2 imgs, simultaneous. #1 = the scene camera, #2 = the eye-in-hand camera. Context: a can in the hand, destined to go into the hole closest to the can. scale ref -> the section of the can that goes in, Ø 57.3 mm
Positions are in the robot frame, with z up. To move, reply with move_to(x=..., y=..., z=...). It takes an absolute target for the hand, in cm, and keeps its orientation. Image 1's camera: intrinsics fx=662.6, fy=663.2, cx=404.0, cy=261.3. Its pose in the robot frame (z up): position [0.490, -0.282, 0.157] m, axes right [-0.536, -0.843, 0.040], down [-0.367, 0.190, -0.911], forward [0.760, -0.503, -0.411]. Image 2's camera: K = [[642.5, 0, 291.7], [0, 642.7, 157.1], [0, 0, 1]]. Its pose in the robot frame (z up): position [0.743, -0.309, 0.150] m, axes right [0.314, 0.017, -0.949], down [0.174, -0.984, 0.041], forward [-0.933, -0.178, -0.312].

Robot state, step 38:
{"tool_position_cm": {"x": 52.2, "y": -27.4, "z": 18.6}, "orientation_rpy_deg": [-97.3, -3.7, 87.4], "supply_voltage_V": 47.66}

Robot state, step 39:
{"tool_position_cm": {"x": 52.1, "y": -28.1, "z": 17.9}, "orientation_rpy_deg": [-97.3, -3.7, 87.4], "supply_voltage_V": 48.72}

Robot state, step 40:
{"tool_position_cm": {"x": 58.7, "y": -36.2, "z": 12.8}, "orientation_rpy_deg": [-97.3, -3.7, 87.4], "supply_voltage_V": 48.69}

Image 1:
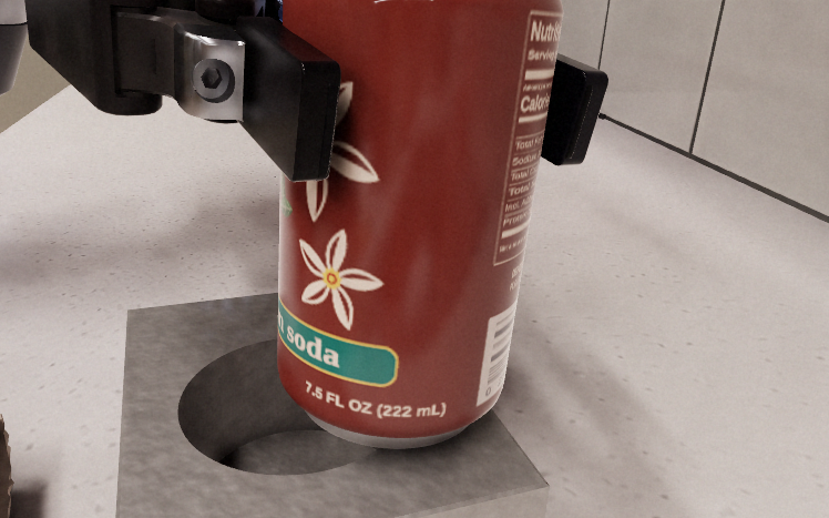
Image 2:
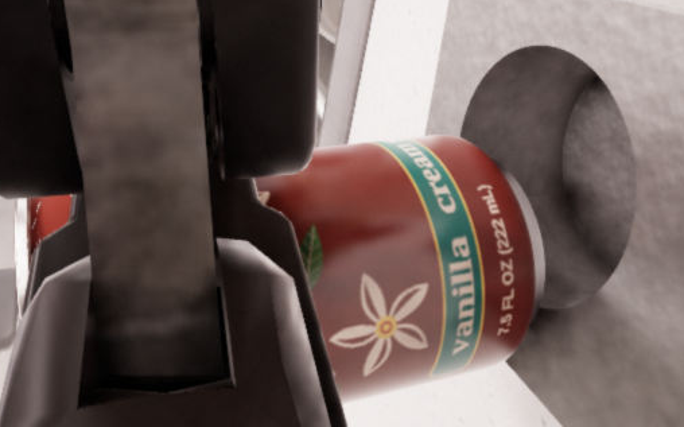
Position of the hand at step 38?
{"x": 52.2, "y": -27.4, "z": 18.6}
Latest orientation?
[-97.3, -3.7, 87.4]
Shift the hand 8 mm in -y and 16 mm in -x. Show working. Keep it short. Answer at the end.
Now at {"x": 58.7, "y": -36.2, "z": 12.8}
Move by {"x": -1.6, "y": -0.8, "z": 0.0}
x: 58.7 - 1.6 = 57.1
y: -36.2 - 0.8 = -37.0
z: 12.8 + 0.0 = 12.8
Final answer: move_to(x=57.1, y=-37.0, z=12.8)
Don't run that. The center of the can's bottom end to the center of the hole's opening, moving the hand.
move_to(x=60.0, y=-34.2, z=12.6)
